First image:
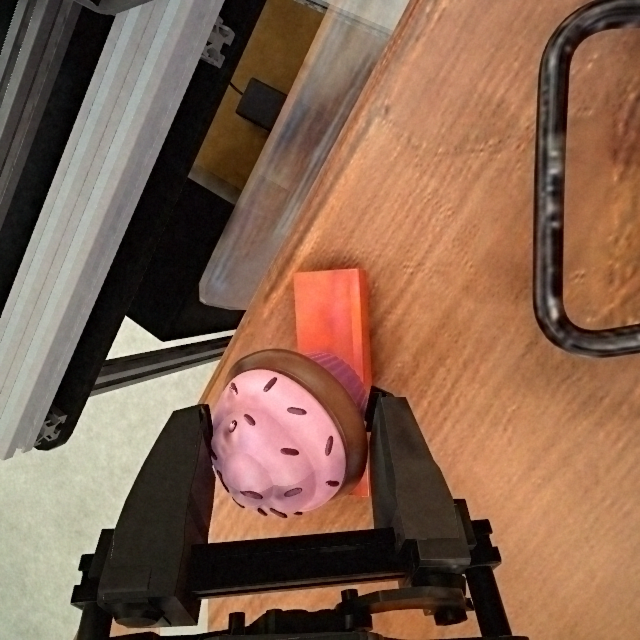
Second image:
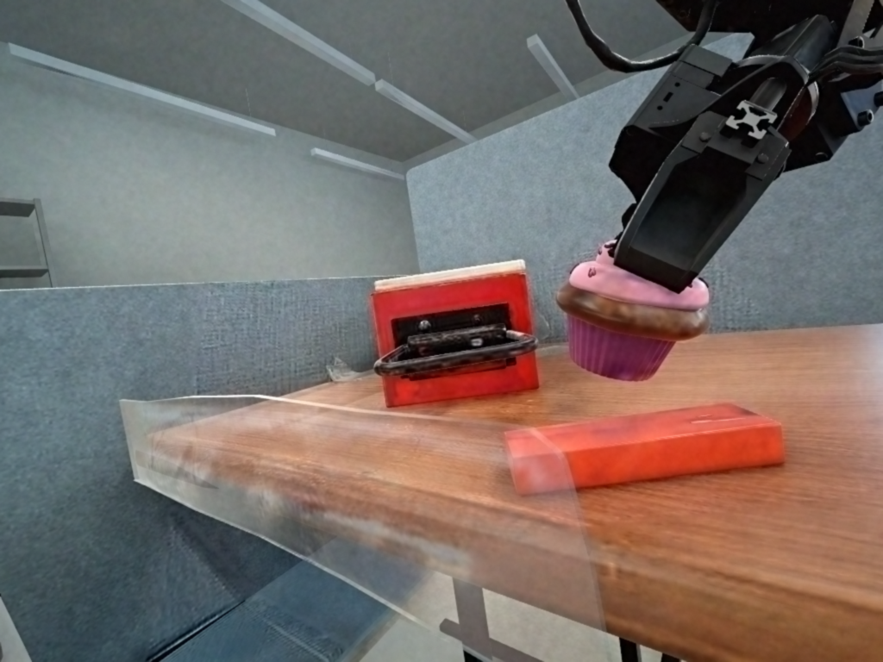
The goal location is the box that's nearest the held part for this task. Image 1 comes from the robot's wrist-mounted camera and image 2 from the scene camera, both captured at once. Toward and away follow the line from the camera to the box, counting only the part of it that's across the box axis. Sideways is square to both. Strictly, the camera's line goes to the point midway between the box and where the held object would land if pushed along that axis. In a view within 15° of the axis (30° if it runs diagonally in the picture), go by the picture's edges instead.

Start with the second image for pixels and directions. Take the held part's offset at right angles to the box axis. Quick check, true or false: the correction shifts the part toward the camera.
True

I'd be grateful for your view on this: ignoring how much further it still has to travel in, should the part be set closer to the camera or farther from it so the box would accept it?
closer

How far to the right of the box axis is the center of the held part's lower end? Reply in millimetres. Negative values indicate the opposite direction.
-4.1

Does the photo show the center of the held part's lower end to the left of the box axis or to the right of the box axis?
Left

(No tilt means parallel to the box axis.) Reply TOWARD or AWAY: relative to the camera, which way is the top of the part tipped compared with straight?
TOWARD

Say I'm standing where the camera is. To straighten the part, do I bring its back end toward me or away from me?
Away

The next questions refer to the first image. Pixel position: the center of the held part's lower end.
(329, 390)

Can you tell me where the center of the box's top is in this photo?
(330, 383)

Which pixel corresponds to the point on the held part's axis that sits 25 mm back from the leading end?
(290, 427)

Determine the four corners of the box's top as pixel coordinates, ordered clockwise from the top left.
(292, 272), (358, 267), (370, 497), (304, 492)

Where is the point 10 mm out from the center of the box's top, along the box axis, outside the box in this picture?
(323, 389)

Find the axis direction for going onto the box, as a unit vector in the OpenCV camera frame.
[0.30, -0.06, 0.95]

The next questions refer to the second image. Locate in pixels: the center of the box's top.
(628, 426)

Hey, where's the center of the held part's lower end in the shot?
(609, 365)

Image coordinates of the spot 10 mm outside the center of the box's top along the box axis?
(625, 401)

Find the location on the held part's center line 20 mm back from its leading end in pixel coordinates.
(622, 316)

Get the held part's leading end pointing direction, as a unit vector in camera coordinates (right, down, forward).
[-0.11, 0.95, 0.31]

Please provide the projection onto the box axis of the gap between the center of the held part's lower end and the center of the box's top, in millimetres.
22.8

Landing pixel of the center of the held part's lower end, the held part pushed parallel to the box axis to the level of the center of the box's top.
(616, 422)

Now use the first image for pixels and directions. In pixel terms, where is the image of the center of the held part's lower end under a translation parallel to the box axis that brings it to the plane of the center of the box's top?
(345, 378)

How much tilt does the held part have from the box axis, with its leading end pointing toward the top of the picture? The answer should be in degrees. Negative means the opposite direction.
15

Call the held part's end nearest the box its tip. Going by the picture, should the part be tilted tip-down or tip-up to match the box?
tip-down

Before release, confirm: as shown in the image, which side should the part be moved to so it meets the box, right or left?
Left

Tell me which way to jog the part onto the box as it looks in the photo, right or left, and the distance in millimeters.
Left, 6.0 millimeters
